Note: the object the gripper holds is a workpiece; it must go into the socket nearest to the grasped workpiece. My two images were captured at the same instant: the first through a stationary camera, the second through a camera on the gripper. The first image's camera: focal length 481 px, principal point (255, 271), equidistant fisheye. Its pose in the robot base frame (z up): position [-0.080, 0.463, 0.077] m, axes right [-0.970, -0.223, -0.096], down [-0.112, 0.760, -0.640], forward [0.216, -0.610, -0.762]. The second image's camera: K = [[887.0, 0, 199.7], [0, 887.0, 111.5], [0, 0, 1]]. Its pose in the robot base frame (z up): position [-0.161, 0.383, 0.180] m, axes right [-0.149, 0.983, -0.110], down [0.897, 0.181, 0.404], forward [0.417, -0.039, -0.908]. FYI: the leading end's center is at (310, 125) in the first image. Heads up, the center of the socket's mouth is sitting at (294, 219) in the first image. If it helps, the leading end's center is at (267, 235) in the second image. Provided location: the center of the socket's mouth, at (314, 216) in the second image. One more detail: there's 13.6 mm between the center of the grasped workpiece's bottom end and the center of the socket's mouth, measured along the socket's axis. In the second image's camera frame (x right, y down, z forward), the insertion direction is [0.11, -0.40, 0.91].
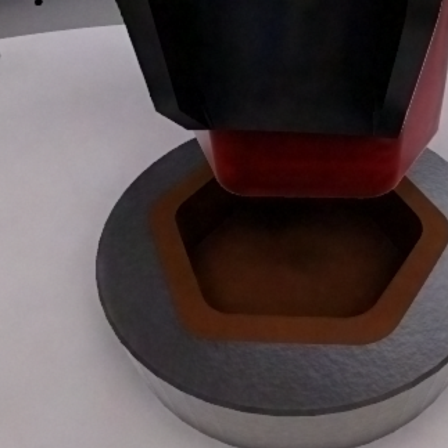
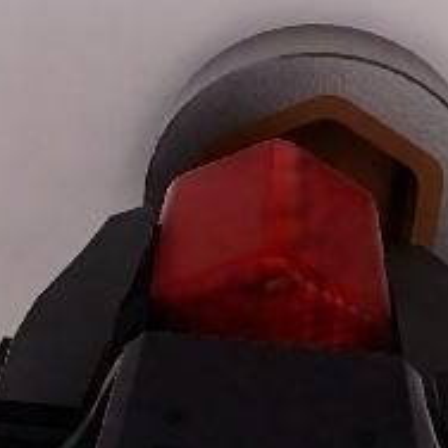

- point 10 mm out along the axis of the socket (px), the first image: (292, 175)
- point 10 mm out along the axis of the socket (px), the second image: (314, 241)
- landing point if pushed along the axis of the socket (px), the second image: (270, 201)
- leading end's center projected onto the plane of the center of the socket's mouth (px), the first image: (311, 185)
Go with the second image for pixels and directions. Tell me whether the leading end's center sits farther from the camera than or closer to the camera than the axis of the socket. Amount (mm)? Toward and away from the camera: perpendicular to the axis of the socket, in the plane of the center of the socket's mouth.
3.1 mm closer
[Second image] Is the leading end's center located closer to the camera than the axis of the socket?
yes
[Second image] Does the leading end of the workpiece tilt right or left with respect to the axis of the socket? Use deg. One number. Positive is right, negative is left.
0
